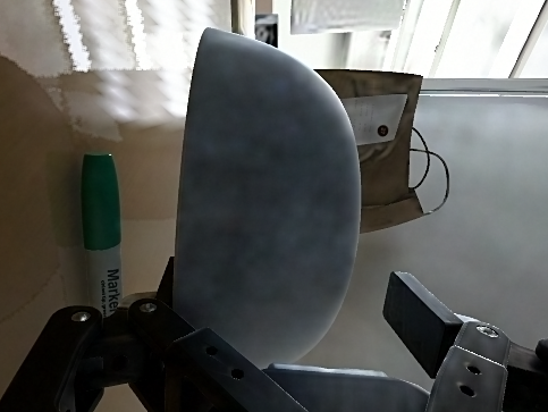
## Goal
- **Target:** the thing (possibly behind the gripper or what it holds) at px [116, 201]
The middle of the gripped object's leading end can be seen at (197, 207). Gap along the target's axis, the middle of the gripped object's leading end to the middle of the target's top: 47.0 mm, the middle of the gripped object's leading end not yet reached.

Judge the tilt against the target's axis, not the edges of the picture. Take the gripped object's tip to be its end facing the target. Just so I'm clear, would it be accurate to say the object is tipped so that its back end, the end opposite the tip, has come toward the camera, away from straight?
No
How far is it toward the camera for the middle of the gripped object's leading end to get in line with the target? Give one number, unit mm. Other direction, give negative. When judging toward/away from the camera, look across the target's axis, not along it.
0
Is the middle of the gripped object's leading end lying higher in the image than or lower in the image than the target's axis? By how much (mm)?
0 mm
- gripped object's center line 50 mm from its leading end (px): (290, 215)
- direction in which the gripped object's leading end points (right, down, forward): [-1.00, -0.08, 0.02]
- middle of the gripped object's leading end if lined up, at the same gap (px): (197, 207)
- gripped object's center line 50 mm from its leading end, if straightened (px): (292, 214)
